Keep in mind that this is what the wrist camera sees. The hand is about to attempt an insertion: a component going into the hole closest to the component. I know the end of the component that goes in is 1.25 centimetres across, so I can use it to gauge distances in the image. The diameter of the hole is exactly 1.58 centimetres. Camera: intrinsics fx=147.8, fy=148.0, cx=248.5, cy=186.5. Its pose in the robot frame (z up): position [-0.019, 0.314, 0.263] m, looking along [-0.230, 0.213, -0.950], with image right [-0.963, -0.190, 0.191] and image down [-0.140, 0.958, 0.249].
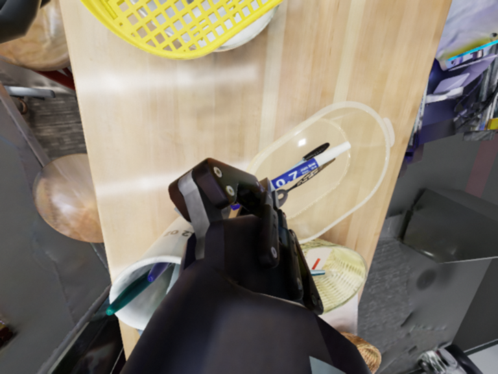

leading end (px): (232, 206)

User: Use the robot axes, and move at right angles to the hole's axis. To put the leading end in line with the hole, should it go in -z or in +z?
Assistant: -z

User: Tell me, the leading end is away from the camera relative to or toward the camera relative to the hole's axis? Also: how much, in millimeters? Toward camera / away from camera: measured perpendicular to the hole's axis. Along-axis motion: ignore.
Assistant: Unclear from this view: somewhere between 13.0 mm toward and 2.0 mm toward. A closer look or another angle would help.
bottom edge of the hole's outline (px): (225, 213)

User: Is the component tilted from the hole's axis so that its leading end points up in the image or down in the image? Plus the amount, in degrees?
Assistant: 2° down

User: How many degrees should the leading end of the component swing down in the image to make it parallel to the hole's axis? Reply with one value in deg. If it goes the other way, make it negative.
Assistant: -2
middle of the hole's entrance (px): (223, 208)

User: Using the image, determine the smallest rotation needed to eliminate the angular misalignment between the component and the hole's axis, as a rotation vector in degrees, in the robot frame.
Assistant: [-3, 3, 0]
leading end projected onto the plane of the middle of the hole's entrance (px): (222, 211)
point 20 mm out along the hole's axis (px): (235, 201)

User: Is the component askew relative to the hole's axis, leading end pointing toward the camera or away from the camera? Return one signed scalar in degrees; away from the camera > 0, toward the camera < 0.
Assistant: -4

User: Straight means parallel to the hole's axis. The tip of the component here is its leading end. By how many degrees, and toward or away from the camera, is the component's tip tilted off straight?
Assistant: 4 degrees, toward the camera.
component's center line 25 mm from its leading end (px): (249, 197)
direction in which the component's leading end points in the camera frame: [-0.83, 0.47, 0.29]
